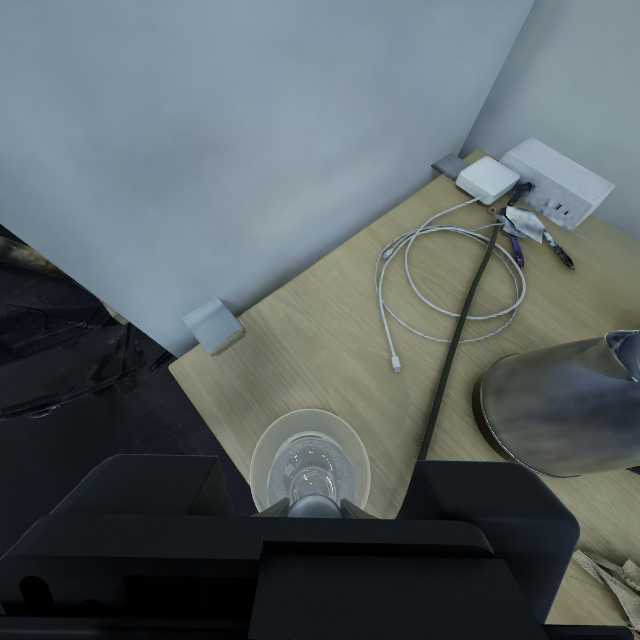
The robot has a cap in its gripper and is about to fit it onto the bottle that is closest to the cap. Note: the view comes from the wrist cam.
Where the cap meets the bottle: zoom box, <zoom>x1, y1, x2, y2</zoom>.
<zoom>200, 460, 370, 630</zoom>
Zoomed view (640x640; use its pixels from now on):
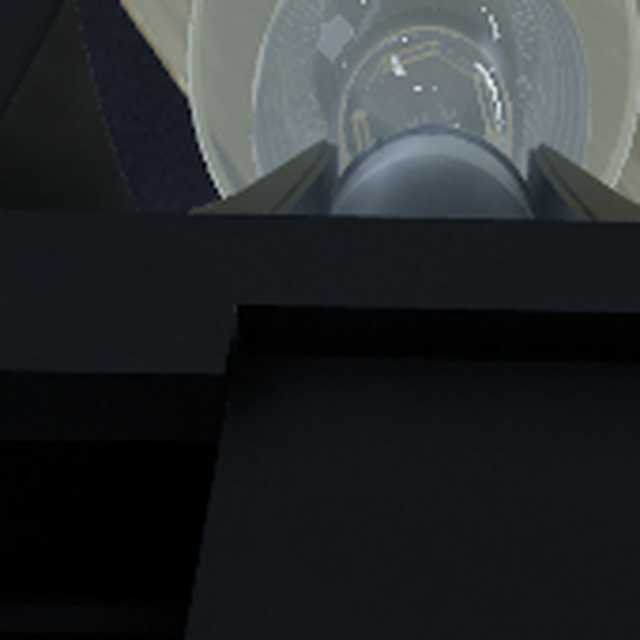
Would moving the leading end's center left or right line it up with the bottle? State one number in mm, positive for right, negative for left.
-0.3
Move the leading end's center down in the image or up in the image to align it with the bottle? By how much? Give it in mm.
up, 11.5 mm
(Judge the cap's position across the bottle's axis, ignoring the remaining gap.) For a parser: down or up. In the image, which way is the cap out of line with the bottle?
down
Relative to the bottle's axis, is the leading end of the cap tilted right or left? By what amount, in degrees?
Hard to tell from this view: somewhere between 27° left and 10° right. A closer look or another angle would help.
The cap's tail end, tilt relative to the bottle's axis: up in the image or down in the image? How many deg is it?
Unclear from this view: probably between 24° up and 12° down. A closer look or another angle would help.
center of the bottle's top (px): (427, 128)
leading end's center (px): (430, 257)
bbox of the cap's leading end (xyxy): [314, 123, 547, 403]
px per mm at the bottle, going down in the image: 8.1
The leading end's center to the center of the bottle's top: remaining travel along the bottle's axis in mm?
Can't tell exactly from nearly end-on: probably 10 to 29 mm. A side view would help.
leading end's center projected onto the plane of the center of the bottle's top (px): (428, 224)
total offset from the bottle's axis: 11.5 mm
